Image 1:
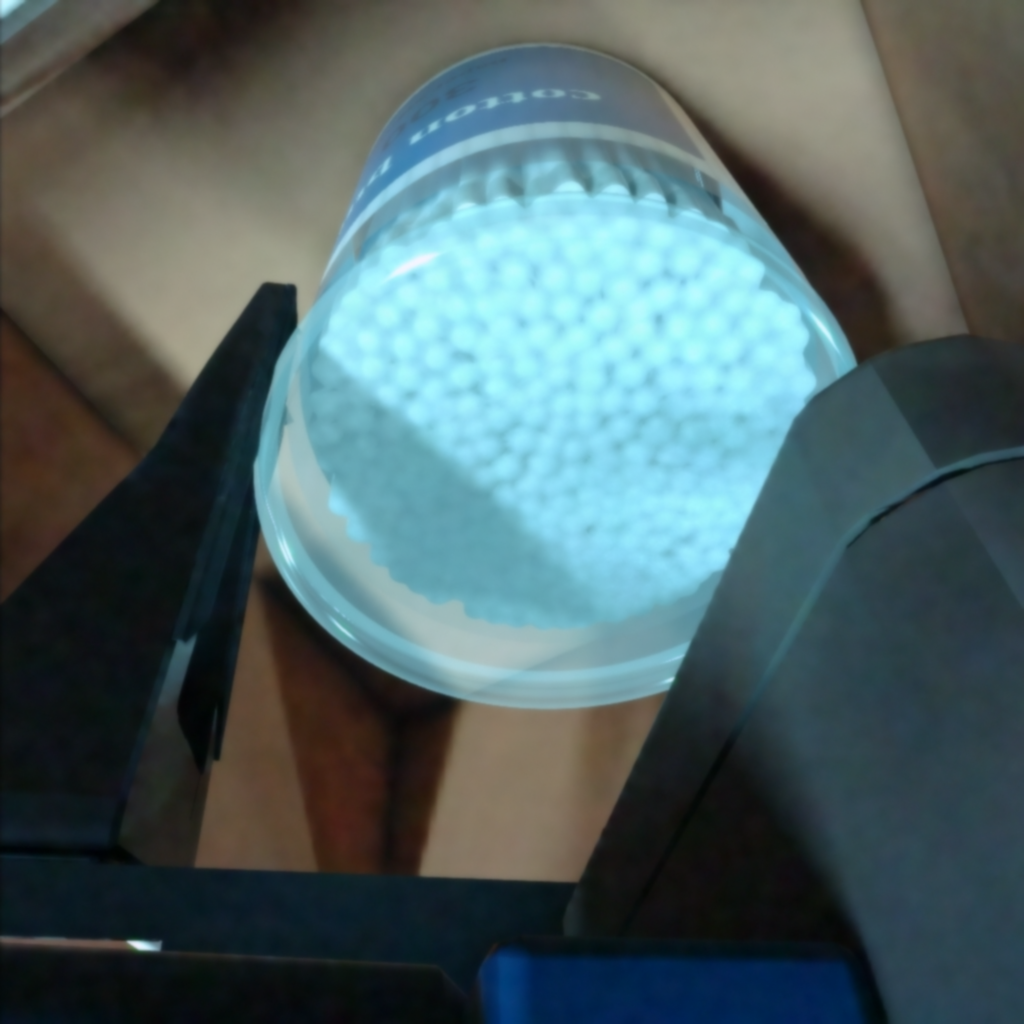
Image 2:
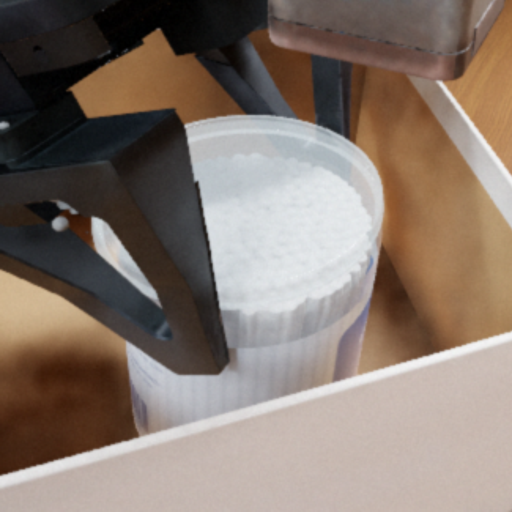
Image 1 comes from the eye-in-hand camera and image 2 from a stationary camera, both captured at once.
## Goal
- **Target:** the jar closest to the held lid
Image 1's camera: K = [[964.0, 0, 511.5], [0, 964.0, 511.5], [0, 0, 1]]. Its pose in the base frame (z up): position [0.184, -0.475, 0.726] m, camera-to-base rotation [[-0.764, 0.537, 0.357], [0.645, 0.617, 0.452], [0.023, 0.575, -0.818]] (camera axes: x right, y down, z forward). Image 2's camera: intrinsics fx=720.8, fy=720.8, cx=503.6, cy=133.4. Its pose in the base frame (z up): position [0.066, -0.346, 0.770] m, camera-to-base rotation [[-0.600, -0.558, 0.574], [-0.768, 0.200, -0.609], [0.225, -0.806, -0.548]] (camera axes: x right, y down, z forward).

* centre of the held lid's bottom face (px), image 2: [246, 206]
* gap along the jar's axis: 5.7 mm
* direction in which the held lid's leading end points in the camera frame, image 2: [-0.15, 0.82, 0.56]

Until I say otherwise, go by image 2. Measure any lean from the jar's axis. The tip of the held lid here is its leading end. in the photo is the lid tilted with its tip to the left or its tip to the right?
right

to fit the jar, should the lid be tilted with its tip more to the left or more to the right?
left

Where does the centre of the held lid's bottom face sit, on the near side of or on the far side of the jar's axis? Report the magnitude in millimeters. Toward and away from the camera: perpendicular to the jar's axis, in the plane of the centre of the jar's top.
far side, 1.4 mm

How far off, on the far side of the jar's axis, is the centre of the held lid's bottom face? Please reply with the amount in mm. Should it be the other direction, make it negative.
1.4

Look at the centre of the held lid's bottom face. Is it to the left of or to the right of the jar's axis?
left
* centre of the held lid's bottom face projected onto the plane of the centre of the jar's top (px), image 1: [558, 461]
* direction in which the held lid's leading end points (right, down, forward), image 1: [-0.03, -0.63, 0.77]
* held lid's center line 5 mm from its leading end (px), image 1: [563, 507]
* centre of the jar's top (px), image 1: [562, 440]
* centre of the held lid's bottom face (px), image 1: [561, 483]
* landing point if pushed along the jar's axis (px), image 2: [246, 220]
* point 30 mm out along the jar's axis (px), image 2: [260, 144]
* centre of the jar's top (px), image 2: [256, 223]
